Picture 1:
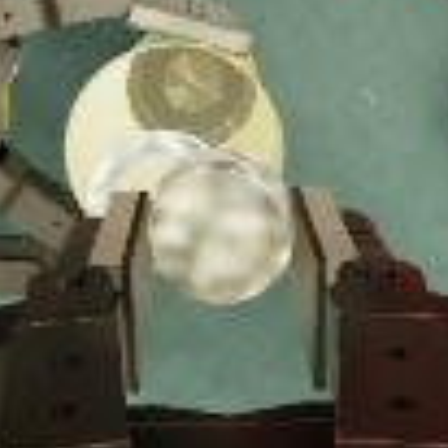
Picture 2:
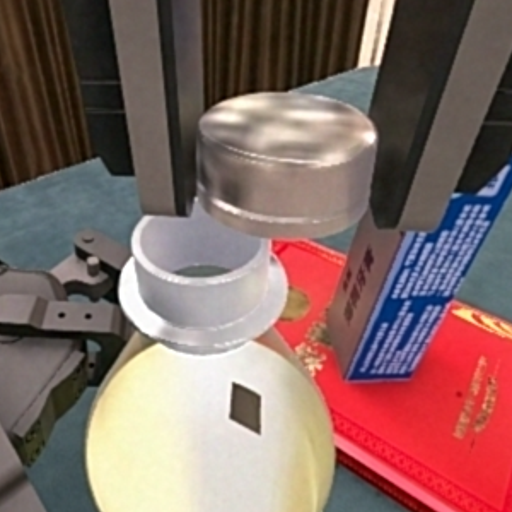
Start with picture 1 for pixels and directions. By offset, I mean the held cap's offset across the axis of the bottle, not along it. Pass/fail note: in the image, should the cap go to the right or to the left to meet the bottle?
To the left
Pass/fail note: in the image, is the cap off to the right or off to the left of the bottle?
Off to the right
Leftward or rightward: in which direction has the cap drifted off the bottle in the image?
Rightward
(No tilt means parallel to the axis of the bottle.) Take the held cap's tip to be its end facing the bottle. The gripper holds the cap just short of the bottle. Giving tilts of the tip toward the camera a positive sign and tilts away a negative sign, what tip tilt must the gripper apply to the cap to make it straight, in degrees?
+2°
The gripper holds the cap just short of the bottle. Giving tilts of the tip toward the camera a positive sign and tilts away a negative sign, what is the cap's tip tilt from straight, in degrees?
-2°
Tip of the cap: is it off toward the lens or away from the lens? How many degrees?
Away from the lens, 2°
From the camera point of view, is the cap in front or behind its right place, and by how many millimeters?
In front, 3.8 mm
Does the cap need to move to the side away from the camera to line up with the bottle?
Yes
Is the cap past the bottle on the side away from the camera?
No
